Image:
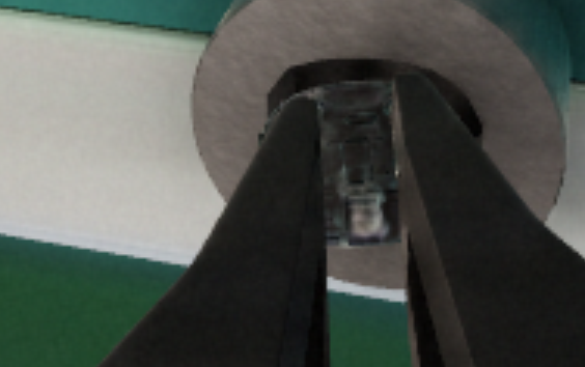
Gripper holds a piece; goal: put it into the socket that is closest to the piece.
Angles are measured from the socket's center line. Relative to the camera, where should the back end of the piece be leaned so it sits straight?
Away from the camera
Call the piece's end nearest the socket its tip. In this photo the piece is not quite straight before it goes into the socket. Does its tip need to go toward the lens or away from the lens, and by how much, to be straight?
Toward the lens, 11.5°
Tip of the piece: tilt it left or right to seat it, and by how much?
Right by 10.6°
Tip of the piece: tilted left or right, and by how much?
Left by 10.6°
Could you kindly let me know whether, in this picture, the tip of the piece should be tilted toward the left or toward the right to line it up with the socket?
The tip should be tilted toward the right.
